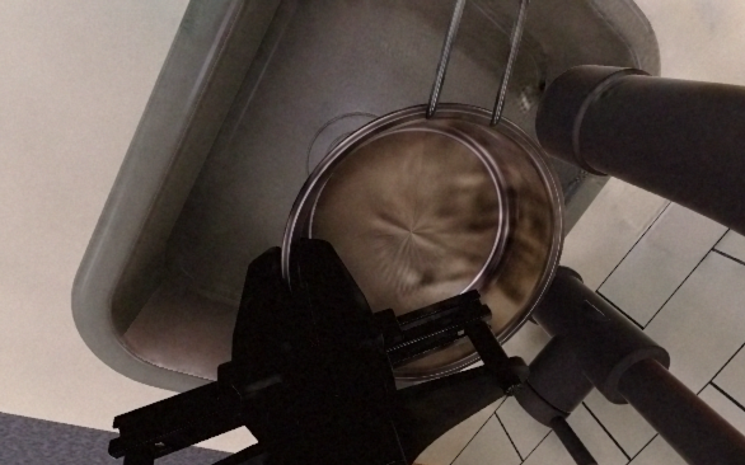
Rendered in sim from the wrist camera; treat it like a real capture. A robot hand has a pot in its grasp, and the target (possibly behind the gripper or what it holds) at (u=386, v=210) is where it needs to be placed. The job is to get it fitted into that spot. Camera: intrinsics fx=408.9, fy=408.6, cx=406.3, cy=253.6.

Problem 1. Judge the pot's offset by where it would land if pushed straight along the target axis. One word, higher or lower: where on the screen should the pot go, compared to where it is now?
higher

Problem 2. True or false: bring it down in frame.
False

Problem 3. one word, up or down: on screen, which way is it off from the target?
down

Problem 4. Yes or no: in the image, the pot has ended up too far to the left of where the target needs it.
No

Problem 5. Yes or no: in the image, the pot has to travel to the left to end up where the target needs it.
Yes

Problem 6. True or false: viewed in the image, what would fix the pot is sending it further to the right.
False

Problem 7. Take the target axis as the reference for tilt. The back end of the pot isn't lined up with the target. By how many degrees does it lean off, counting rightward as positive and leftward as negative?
+3°

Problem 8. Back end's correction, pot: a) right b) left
b

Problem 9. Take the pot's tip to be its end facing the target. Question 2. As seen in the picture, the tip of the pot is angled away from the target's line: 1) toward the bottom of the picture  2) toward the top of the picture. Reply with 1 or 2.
1

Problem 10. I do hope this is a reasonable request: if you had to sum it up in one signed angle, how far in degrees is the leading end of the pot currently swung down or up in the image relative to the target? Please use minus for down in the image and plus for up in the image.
-3°

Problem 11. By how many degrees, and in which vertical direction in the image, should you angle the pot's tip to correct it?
3° up
